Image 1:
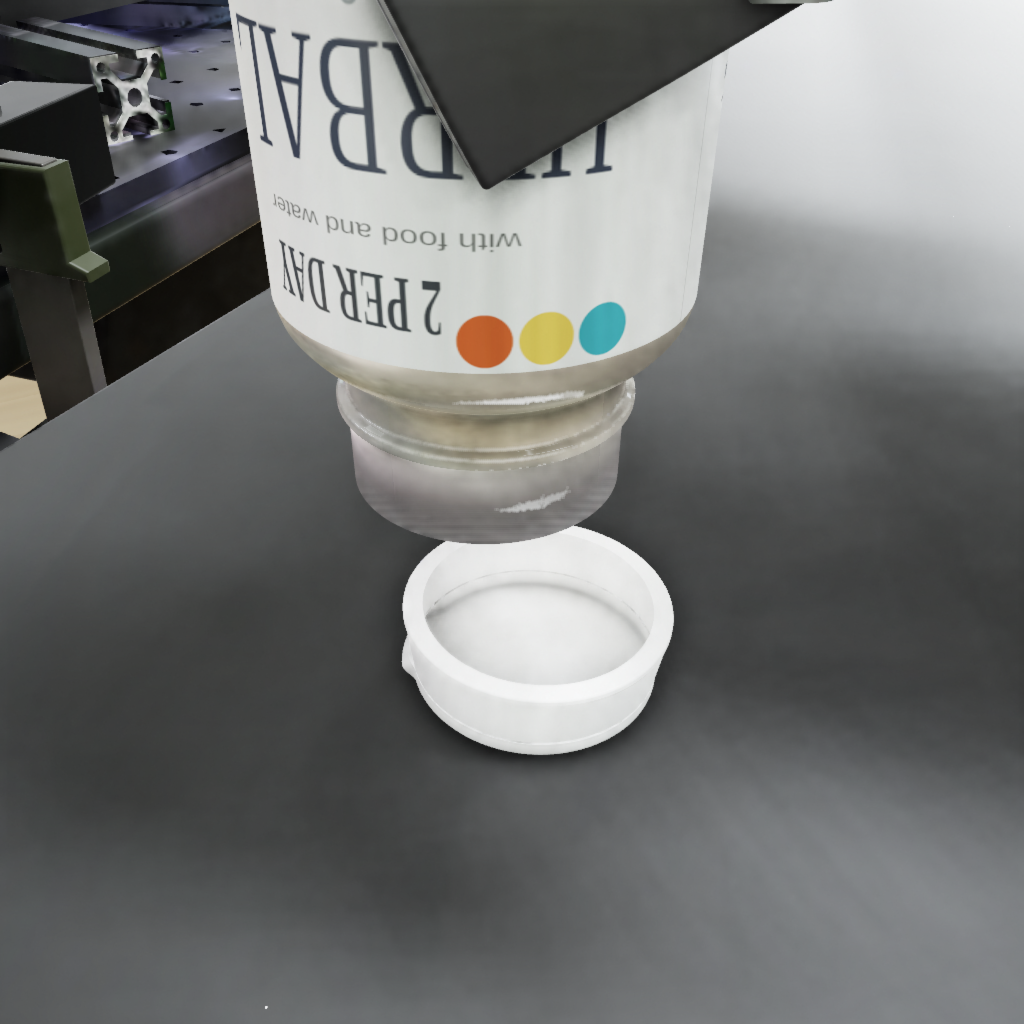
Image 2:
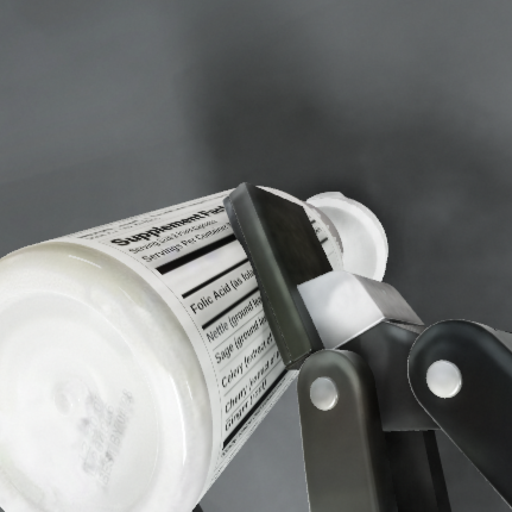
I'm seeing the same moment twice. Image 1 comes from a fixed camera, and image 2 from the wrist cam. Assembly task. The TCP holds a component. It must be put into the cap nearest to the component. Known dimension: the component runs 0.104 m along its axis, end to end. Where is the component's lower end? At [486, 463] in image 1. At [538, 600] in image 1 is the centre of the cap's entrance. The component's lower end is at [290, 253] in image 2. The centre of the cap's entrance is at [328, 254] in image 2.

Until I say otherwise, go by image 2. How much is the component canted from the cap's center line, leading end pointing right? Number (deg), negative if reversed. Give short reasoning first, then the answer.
Leading end at [290, 253]
50 mm back along its center line: [219, 300]
If it were straight, that would be at [222, 306]
The difference has a component of 2.7 px left
At about 3.8 px/mm, that's 2.7 / 3.8 = 0.7 mm
Its rear end leans asin(0.7 / 50) = 1° that way, so its leading end points right
Answer: 1
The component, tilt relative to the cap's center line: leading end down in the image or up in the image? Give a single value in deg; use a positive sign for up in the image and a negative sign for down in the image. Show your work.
Leading end at [290, 253]
50 mm back along its center line: [219, 300]
If it were straight, that would be at [222, 306]
The difference has a component of 5.5 px up in the image
At about 4.03 px/mm, that's 5.5 / 4.03 = 1.4 mm
Its rear end leans asin(1.4 / 50) = 2° that way, so its leading end points down in the image
Answer: -2
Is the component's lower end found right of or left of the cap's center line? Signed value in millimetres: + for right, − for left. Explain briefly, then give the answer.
Leading end at [290, 253], cap at [328, 254]
Gap along the axis ≈ 25.7 mm
Pushed straight in, it lands at [313, 234]
Its miss has a component of 14.9 px left
Scale that way ≈ 2.68 px/mm
Offset = 14.9 / 2.68 = 5.6 mm
Answer: -5.6
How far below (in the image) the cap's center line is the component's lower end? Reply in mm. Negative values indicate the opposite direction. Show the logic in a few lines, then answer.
Leading end at [290, 253], cap at [328, 254]
Gap along the axis ≈ 25.7 mm
Pushed straight in, it lands at [313, 234]
Its miss has a component of 17.9 px up in the image
Scale that way ≈ 2.69 px/mm
Offset = 17.9 / 2.69 = 6.7 mm
Answer: -6.7
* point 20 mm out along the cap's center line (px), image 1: [546, 493]
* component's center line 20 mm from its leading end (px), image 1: [485, 327]
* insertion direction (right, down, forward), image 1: [-0.04, 0.81, 0.59]
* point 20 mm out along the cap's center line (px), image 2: [312, 270]
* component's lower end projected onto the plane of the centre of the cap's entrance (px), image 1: [482, 606]
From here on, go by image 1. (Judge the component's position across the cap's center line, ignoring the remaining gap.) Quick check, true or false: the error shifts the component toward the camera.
True
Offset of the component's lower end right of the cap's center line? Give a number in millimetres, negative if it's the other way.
-8.4
